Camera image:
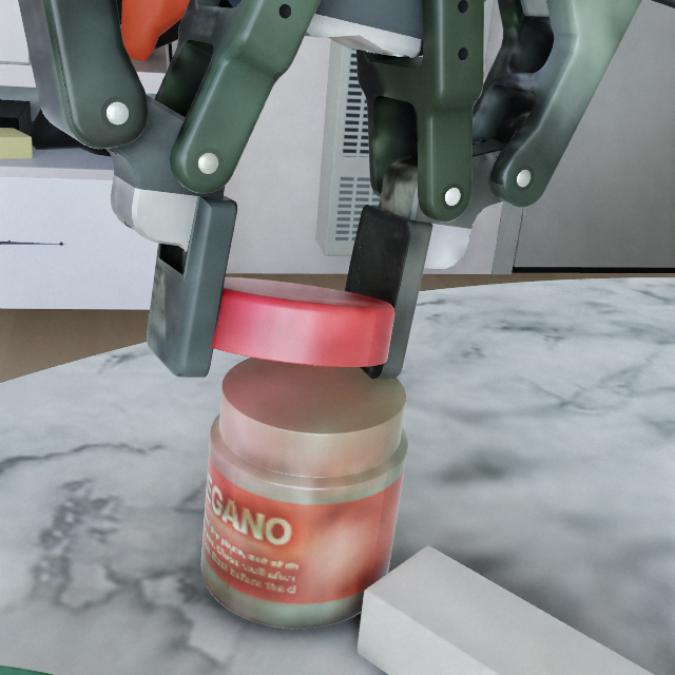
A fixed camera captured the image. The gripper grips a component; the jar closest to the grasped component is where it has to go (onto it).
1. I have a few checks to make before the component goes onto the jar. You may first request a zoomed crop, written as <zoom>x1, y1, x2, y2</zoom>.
<zoom>180, 190, 570, 580</zoom>
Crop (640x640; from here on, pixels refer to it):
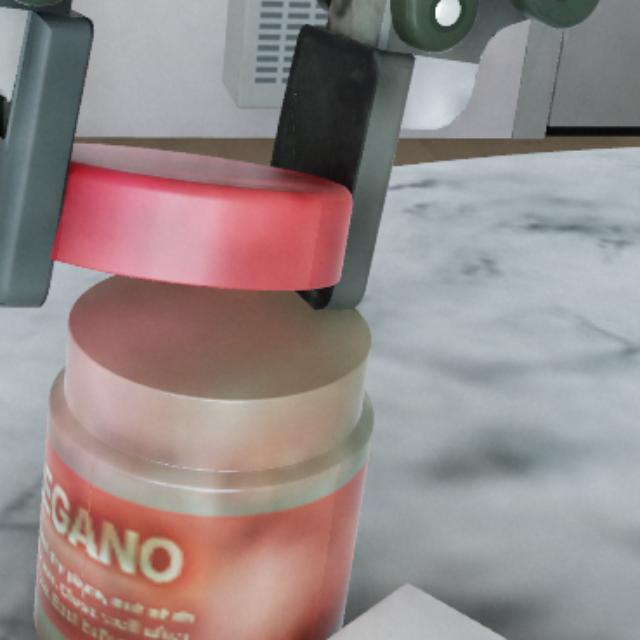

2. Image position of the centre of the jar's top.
(220, 322)

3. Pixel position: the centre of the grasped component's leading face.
(175, 256)

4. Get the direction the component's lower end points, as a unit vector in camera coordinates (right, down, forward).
[-0.14, 0.98, 0.13]

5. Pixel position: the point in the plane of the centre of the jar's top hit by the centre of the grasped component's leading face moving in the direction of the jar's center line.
(171, 316)

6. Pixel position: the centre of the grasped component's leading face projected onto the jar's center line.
(225, 263)

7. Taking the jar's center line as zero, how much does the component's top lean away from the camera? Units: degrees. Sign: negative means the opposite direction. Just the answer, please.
16.3

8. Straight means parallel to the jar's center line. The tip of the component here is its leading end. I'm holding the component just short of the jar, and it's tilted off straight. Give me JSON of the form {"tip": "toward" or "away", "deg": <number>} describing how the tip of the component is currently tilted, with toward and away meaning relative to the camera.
{"tip": "toward", "deg": 16.3}

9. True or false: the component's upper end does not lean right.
false

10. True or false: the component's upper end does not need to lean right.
true

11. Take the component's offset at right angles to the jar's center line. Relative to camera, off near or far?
Far

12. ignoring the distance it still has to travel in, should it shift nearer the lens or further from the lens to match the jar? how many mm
nearer the lens, 0.8 mm
